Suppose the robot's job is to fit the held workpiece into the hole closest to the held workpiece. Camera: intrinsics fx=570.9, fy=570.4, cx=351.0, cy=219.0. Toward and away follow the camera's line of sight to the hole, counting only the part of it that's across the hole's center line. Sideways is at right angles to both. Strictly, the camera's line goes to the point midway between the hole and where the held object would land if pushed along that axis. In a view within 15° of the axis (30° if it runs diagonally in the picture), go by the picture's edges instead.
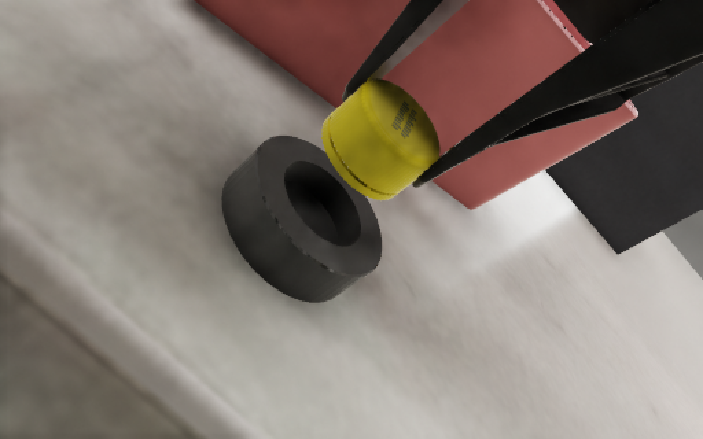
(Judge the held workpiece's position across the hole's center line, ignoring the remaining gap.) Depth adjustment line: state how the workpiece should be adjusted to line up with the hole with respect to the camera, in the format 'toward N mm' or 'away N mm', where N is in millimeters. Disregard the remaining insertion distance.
away 6.0 mm
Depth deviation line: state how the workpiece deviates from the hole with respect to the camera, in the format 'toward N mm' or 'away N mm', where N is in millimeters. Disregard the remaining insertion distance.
toward 6.0 mm
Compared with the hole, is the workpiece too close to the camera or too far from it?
Too close
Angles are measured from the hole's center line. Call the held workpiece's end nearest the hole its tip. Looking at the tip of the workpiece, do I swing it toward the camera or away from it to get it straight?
Toward
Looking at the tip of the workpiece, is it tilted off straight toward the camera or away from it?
Away
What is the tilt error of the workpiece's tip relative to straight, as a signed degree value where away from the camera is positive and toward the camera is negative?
+7°
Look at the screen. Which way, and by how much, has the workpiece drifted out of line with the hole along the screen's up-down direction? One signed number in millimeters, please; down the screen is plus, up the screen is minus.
-3.7 mm
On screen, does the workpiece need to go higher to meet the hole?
No
